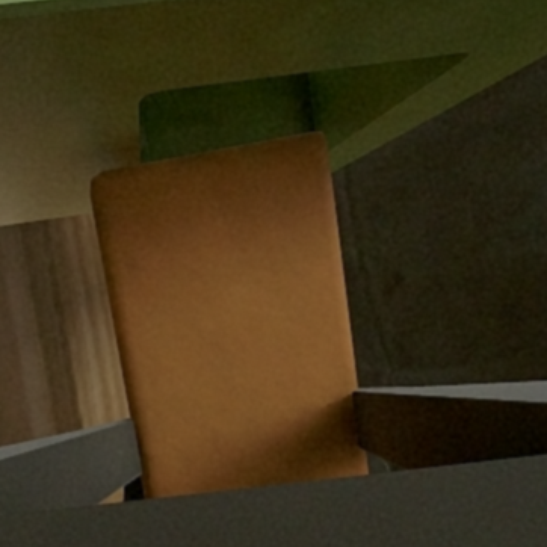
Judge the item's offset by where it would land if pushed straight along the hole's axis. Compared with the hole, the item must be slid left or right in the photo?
Right
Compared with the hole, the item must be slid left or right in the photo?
Right
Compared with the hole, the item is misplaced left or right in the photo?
Left
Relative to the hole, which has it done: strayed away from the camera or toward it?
away
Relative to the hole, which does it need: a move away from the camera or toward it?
toward
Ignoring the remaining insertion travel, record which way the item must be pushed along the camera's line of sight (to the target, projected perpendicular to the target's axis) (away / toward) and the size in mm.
Toward, 12 mm
